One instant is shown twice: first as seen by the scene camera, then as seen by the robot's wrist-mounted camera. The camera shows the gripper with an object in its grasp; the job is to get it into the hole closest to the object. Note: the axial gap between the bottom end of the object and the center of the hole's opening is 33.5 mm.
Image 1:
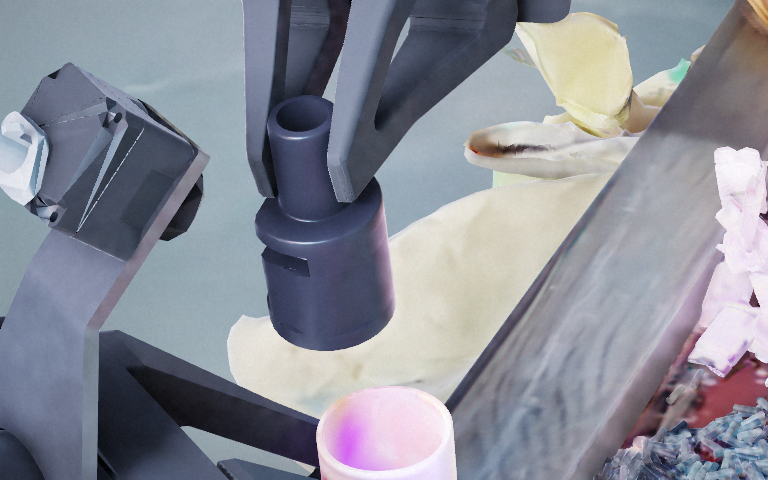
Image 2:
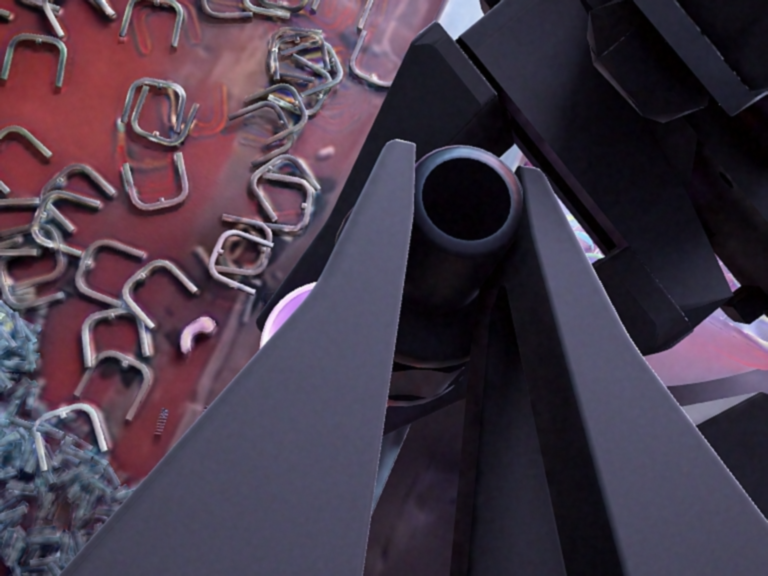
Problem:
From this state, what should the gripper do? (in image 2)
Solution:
Tilt the object's rear end 6.4° toward the bottom of the picture, pivoting on its lower end. Shift the object 8.4 mm to the left and 0.7 mm toward the top of the picture. Then guide it straight in.
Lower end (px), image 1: [333, 309]
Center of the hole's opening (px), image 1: [384, 428]
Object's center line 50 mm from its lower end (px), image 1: [304, 126]
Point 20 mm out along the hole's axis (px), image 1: [377, 359]
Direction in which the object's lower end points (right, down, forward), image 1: [0.10, 0.75, 0.66]
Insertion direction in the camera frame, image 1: [0.08, 0.82, 0.57]
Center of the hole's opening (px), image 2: [334, 352]
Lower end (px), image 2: [397, 328]
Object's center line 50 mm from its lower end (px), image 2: [461, 208]
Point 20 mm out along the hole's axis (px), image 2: [342, 336]
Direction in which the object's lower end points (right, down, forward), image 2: [-0.14, 0.33, 0.94]
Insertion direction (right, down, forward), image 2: [-0.13, 0.22, 0.97]
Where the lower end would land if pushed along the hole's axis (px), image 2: [375, 356]
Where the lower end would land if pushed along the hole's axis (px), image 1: [347, 427]
